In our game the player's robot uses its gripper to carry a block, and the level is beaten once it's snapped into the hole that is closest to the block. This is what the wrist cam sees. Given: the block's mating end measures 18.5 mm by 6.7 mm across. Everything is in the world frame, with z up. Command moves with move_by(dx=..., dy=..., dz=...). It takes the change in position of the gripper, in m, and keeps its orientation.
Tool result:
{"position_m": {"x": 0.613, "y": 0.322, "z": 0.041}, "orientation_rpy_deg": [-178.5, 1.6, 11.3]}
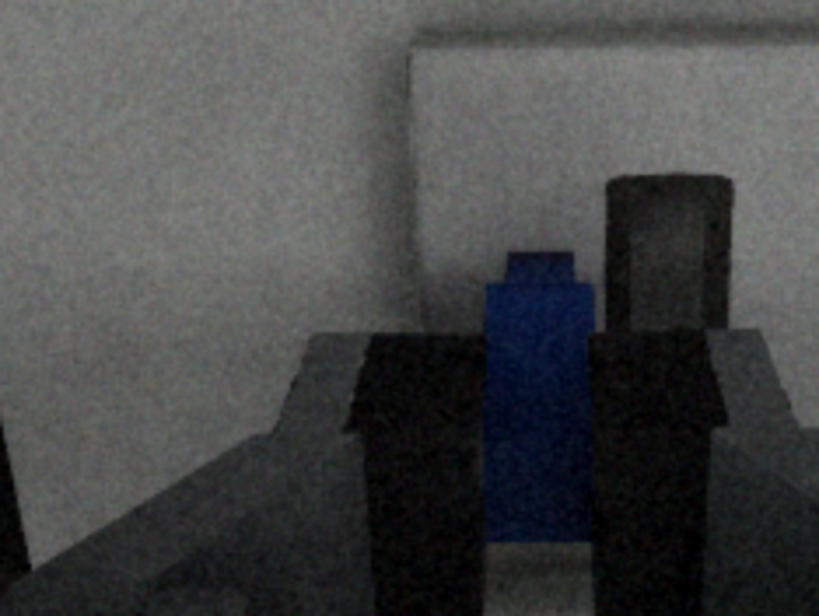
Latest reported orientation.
[-178.5, 1.6, 11.3]
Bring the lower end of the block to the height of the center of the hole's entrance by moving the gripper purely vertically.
move_by(dx=0.000, dy=0.000, dz=-0.001)
